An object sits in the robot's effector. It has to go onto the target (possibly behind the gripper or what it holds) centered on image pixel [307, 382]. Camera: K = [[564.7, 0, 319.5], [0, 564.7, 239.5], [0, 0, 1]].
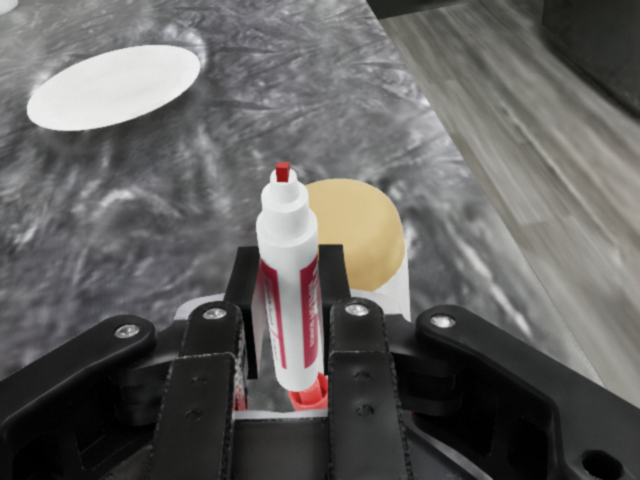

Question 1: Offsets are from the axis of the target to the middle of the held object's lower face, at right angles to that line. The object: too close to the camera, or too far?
Too close
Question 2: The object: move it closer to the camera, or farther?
Farther
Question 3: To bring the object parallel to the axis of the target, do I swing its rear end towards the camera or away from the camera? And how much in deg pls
11° away
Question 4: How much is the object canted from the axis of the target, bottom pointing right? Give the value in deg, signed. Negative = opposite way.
-5
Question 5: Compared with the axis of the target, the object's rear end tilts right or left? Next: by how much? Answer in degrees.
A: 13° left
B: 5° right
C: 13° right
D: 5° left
B
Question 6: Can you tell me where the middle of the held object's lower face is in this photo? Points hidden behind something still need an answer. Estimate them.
(297, 372)
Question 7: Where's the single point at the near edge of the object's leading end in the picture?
(301, 391)
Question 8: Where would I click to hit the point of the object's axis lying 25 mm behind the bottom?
(294, 342)
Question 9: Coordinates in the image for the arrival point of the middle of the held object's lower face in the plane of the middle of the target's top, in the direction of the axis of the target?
(303, 395)
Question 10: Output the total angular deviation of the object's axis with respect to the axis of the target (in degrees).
12
